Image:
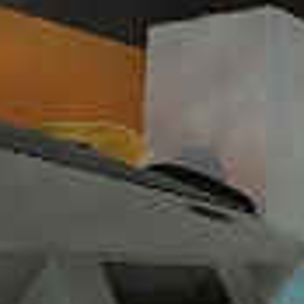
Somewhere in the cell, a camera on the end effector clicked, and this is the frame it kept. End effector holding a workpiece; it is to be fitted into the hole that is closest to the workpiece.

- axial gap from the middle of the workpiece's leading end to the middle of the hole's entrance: 8.2 mm
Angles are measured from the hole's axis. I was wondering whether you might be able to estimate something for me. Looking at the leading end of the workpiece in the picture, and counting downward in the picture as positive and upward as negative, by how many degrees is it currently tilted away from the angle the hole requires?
-8°
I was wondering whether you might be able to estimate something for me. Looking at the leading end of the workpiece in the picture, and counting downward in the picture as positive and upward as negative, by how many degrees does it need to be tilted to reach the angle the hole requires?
+8°
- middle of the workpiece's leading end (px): [152, 151]
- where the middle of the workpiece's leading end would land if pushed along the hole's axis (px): [182, 157]
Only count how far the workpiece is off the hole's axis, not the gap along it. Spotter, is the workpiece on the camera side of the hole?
No
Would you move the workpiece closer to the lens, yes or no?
Yes
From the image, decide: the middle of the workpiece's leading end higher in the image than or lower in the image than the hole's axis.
higher
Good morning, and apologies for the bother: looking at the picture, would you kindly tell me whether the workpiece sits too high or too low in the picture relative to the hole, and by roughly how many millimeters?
Too high, by 3.8 mm
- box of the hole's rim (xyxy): [166, 144, 227, 221]
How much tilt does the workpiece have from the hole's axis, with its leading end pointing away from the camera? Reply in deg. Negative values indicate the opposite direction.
2
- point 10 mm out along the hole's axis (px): [159, 175]
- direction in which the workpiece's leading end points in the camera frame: [0.74, 0.15, 0.65]
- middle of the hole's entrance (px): [195, 182]
